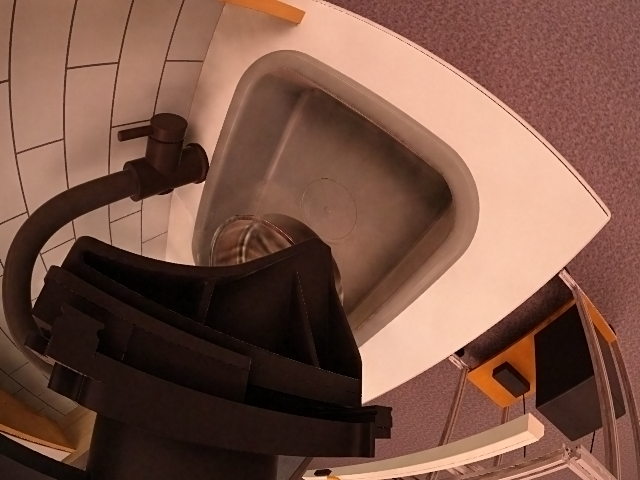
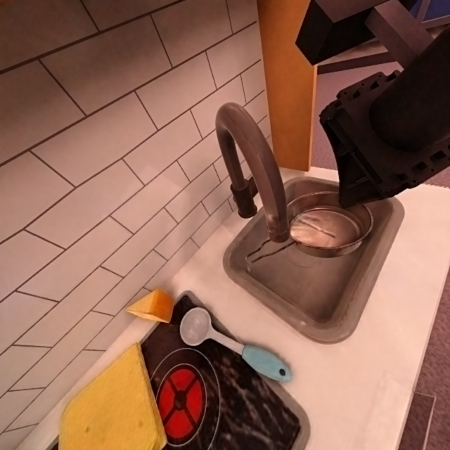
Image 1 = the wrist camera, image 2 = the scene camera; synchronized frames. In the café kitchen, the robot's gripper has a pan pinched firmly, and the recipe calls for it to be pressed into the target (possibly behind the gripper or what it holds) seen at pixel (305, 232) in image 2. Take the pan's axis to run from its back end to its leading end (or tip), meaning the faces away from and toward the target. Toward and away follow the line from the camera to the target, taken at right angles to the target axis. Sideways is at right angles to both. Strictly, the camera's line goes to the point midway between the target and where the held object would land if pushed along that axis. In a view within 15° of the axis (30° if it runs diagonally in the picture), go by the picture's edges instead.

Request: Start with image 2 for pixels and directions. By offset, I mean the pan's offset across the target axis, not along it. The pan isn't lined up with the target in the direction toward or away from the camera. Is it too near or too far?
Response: Too near
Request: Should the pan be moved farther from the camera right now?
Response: Yes
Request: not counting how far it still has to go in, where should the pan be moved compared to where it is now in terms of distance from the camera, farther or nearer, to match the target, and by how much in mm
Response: farther, 7 mm
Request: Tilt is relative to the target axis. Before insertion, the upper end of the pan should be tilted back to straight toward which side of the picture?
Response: Right
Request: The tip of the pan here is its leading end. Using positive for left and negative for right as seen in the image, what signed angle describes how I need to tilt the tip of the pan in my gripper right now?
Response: 3°
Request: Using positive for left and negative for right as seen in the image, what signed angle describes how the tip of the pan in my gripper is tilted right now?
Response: -3°
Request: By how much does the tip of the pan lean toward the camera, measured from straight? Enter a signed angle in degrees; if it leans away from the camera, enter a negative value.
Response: 4°
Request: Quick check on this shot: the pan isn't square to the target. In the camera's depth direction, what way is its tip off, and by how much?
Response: Toward the camera, 4°
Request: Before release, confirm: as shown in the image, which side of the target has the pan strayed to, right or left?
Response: Right
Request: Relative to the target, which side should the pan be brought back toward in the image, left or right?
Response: Left
